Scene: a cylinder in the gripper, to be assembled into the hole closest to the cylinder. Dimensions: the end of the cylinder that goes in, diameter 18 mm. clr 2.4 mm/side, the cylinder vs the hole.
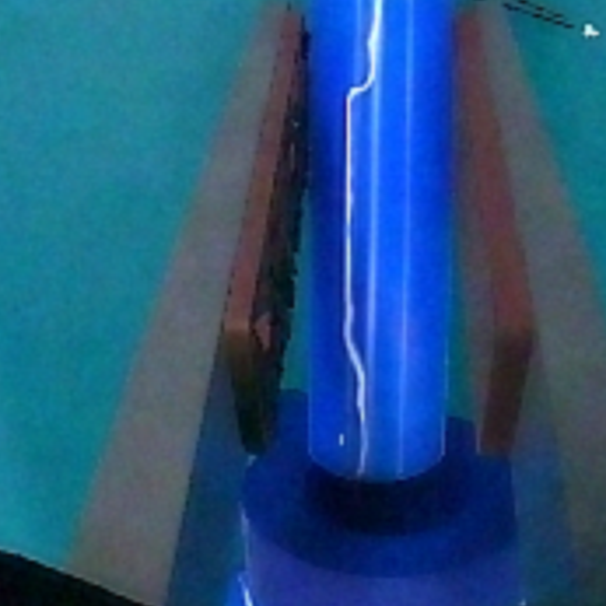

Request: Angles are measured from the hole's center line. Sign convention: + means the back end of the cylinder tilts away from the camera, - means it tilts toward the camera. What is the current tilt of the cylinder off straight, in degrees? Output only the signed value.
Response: +8
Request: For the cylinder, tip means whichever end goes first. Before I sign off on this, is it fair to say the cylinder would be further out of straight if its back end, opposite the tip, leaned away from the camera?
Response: Yes
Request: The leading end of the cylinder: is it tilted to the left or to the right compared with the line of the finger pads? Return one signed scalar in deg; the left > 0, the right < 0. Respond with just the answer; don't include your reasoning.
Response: 1
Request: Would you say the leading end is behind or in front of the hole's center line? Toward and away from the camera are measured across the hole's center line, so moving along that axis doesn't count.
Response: behind
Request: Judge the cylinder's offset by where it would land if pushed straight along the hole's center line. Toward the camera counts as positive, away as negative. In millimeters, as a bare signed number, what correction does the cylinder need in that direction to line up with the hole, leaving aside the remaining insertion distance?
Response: 3.3
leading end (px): [376, 455]
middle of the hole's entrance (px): [390, 483]
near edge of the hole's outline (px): [390, 536]
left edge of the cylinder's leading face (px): [308, 453]
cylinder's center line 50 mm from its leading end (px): [382, 97]
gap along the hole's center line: 2.6 mm
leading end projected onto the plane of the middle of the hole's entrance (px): [376, 469]
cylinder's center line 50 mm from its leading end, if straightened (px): [374, 105]
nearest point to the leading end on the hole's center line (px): [390, 468]
